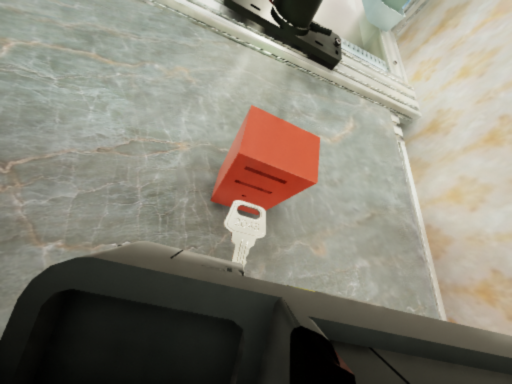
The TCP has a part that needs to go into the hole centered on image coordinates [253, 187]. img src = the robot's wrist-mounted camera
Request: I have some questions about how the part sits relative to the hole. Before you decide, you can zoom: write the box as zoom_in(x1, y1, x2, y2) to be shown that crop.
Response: zoom_in(190, 110, 360, 280)
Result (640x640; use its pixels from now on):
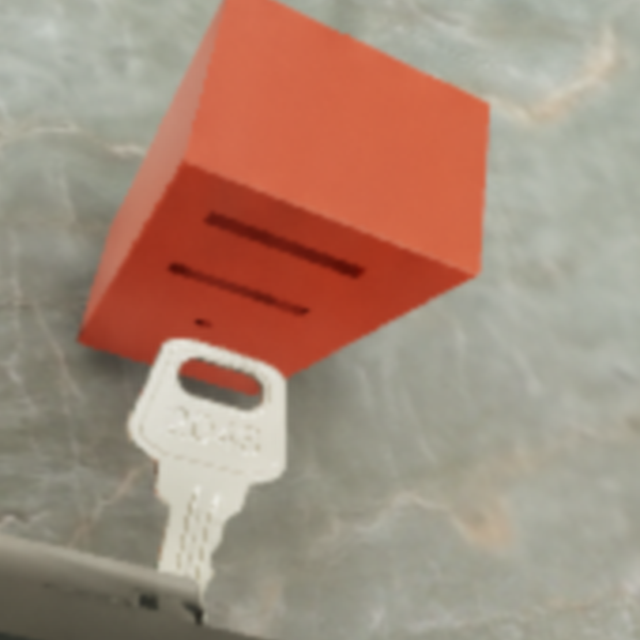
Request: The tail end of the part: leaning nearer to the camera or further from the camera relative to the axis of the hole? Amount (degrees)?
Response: 0°
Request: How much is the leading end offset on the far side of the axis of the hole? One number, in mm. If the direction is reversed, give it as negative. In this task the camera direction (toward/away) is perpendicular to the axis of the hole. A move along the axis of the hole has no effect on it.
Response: -13
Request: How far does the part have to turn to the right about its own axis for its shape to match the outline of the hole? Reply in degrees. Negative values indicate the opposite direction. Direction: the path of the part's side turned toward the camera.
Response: -1
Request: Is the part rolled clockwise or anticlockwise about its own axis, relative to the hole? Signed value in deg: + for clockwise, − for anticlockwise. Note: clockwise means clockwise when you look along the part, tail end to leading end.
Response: 1
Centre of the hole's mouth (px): (239, 290)
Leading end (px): (227, 352)
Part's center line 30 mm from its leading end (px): (187, 548)
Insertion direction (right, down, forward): [0.18, -0.90, 0.40]
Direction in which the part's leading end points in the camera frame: [0.18, -0.90, 0.40]
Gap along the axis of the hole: 17 mm
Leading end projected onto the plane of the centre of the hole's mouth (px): (247, 257)
